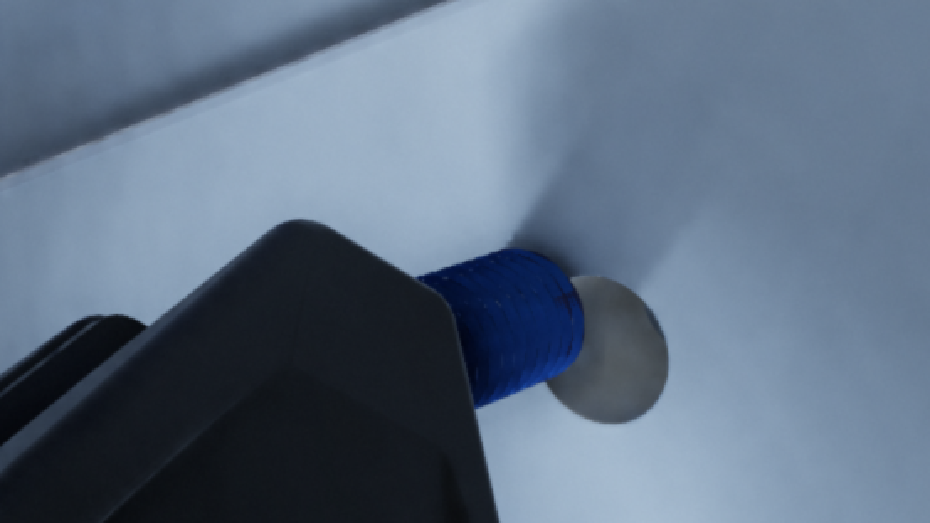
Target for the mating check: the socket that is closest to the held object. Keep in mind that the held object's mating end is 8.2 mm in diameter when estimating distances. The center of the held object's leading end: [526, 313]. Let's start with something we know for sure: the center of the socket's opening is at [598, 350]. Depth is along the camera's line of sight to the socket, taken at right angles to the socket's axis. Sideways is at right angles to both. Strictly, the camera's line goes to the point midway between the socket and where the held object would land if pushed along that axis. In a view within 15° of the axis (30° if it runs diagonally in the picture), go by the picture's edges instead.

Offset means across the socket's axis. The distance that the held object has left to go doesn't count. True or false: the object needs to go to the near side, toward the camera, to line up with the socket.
True
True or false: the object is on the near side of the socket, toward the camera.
False
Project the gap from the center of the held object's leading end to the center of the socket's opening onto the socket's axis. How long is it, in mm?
2 mm
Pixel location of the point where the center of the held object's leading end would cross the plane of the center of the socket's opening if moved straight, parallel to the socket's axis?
[542, 306]
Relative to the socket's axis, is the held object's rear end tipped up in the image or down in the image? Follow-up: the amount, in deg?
up, 3 degrees
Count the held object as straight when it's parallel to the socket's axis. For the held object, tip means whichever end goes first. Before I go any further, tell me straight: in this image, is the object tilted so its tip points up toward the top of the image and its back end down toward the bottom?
No
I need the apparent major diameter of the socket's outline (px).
152 px
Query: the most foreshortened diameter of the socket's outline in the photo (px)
123 px
